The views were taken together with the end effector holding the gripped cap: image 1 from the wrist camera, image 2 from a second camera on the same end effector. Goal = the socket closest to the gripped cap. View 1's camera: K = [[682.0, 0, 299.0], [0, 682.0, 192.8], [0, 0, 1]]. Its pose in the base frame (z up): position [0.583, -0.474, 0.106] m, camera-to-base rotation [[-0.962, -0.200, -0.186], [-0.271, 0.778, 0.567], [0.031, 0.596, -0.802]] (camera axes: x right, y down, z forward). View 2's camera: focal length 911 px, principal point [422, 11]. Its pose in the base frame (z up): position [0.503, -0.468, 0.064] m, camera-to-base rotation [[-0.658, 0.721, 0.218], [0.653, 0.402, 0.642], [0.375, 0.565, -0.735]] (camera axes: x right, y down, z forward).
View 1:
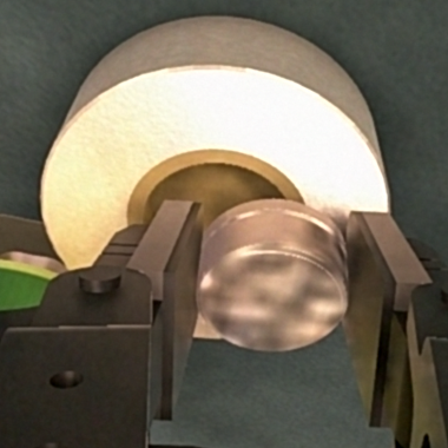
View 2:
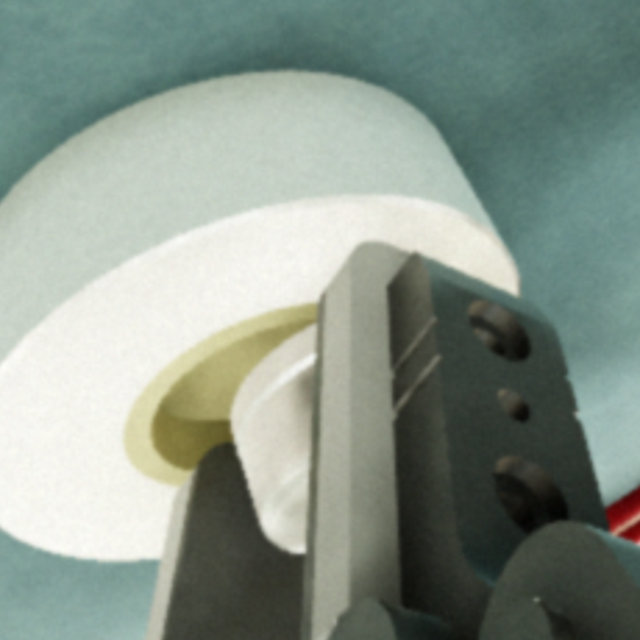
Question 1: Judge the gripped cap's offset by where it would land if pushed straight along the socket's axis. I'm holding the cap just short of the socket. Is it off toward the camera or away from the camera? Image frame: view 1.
It's off away from the camera.
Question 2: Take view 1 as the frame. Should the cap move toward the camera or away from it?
toward
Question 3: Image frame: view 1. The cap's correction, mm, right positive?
-11 mm
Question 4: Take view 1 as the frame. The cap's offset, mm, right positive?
11 mm
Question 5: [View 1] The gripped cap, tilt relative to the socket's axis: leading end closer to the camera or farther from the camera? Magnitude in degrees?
0°
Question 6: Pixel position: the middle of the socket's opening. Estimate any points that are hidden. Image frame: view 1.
[218, 224]
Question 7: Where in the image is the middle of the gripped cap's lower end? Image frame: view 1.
[273, 256]
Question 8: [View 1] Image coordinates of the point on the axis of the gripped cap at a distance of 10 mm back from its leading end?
[272, 294]
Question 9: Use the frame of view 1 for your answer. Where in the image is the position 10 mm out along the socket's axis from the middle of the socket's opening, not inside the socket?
[214, 259]
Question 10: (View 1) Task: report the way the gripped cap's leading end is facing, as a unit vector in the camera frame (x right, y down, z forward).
[-0.02, -0.60, 0.80]
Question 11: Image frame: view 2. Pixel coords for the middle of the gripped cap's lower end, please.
[352, 380]
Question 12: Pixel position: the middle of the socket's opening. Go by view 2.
[274, 400]
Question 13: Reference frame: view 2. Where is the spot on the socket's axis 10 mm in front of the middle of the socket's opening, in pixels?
[296, 478]
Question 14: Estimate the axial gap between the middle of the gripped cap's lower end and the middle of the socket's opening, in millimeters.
5
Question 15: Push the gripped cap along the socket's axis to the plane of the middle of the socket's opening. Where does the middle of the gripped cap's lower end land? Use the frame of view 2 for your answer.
[338, 342]
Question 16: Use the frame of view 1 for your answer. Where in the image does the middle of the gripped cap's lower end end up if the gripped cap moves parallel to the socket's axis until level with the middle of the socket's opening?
[273, 238]
